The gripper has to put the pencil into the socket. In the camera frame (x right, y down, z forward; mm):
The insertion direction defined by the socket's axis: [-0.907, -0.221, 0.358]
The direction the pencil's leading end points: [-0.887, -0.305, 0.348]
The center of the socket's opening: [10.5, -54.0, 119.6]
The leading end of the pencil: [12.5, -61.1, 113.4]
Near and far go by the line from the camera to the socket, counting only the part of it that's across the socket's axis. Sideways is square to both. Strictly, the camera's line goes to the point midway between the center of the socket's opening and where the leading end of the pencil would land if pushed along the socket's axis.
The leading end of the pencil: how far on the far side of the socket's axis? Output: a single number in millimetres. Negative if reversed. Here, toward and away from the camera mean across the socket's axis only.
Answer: -1.4
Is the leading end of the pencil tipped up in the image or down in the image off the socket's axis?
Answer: up
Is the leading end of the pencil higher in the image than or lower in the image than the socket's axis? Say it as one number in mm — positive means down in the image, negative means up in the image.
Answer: -9.2
